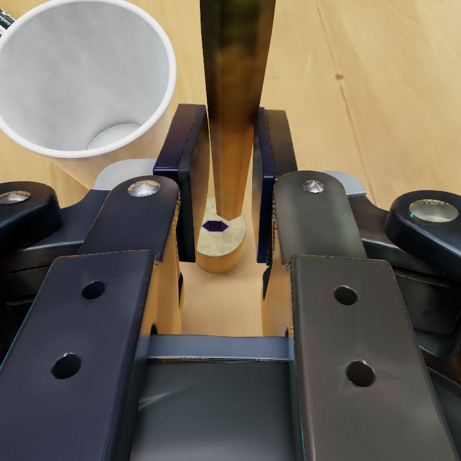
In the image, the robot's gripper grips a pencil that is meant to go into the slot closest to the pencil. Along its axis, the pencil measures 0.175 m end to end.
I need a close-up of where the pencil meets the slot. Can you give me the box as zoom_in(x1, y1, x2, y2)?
zoom_in(180, 150, 280, 250)
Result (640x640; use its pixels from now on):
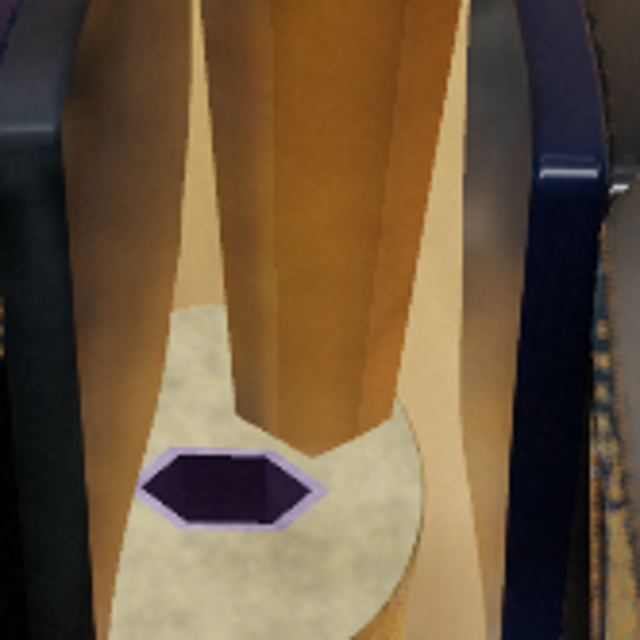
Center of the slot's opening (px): [226, 489]
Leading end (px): [311, 456]
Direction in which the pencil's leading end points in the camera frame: [-0.01, 0.18, 0.98]
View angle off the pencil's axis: 12 deg
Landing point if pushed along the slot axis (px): [310, 493]

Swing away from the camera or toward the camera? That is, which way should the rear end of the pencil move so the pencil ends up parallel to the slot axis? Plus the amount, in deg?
6 deg away

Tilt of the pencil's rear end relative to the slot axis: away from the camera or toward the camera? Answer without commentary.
Toward

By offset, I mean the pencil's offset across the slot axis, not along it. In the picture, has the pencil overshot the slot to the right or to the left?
It has overshot to the right.

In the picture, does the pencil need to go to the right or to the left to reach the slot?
It needs to go to the left.

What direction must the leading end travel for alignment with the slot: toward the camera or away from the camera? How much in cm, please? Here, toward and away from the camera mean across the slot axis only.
0.05 cm away

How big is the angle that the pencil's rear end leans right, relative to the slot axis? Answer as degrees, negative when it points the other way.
0
